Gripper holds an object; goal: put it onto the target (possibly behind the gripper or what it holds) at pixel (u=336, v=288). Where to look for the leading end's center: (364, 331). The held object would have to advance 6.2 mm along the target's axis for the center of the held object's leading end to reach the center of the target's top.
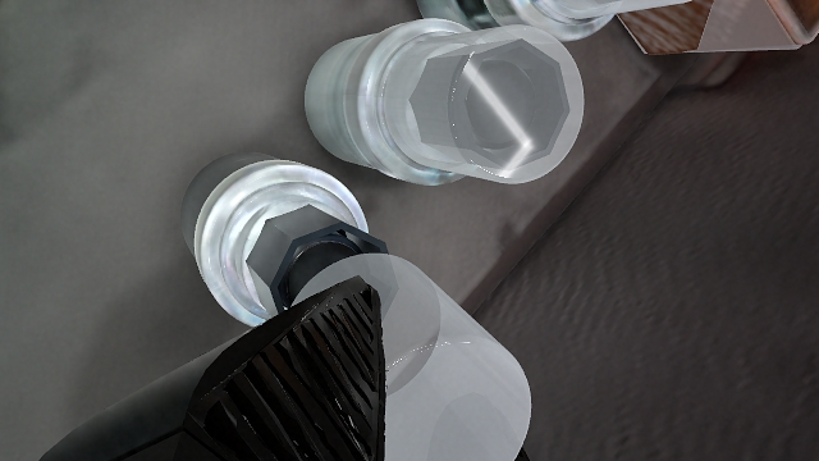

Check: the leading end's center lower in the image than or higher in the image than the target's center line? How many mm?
lower, 7 mm
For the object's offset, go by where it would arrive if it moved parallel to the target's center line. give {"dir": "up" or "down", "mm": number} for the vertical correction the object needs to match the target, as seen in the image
{"dir": "up", "mm": 7}
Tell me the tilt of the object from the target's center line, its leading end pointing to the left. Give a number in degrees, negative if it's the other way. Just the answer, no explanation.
-1
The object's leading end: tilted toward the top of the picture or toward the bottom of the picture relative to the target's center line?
up
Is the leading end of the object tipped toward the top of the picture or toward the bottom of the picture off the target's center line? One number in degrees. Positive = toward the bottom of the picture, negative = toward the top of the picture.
-8
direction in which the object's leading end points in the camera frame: [-0.37, -0.31, 0.88]
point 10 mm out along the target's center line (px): (352, 301)
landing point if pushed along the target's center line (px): (354, 322)
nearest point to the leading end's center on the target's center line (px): (346, 296)
